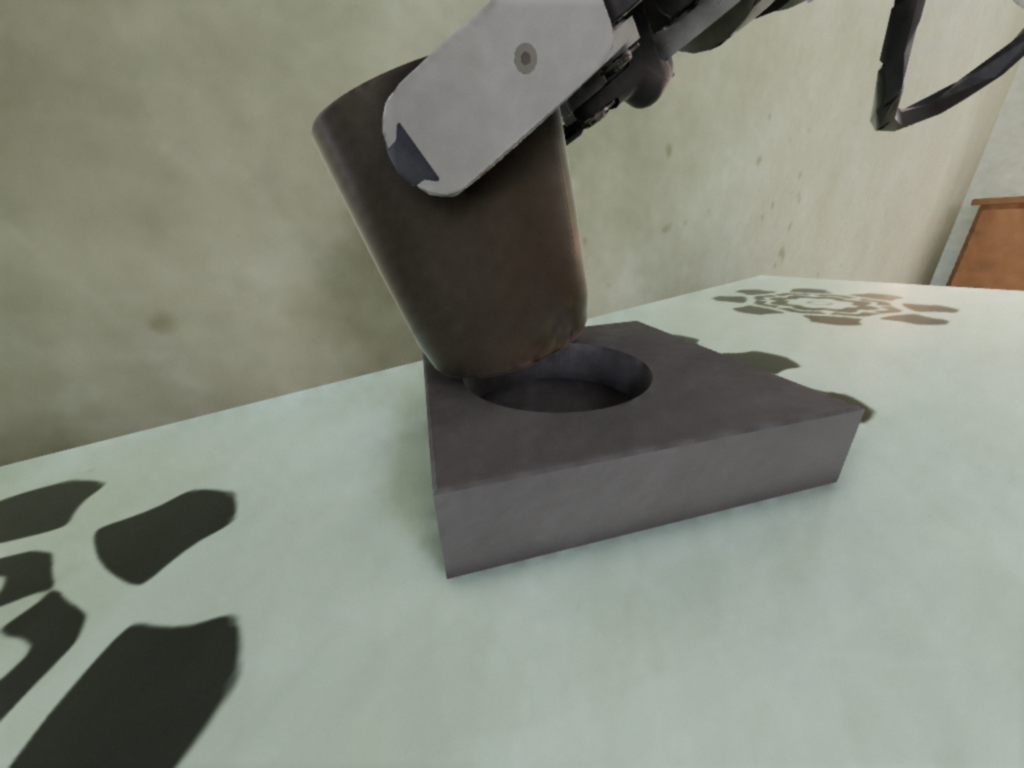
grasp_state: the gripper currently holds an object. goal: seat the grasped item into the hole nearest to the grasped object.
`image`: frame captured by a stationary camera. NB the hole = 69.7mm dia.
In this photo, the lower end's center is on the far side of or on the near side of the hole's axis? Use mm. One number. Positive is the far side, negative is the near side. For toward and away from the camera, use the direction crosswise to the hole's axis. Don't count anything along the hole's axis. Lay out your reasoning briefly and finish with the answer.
Lower end at [509, 338], hole at [554, 369]
Gap along the axis ≈ 9.2 mm
Pushed straight in, it lands at [510, 359]
Its miss has a component of 11.1 px to the far side
Scale that way ≈ 0.87 px/mm
Offset = 11.1 / 0.87 = 12.8 mm
So: 12.8
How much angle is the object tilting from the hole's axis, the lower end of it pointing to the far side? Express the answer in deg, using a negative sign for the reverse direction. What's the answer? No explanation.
7
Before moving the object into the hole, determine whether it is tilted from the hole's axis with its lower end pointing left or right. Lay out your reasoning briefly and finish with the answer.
Lower end at [509, 338]
50 mm back along its center line: [466, 206]
If it were straight, that would be at [502, 200]
The difference has a component of 34.7 px left
At about 2.88 px/mm, that's 34.7 / 2.88 = 12.0 mm
Its top leans asin(12.0 / 50) = 14° that way, so its lower end points right
So: Right
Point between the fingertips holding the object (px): [382, 201]
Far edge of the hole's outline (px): [549, 342]
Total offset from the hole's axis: 21.7 mm
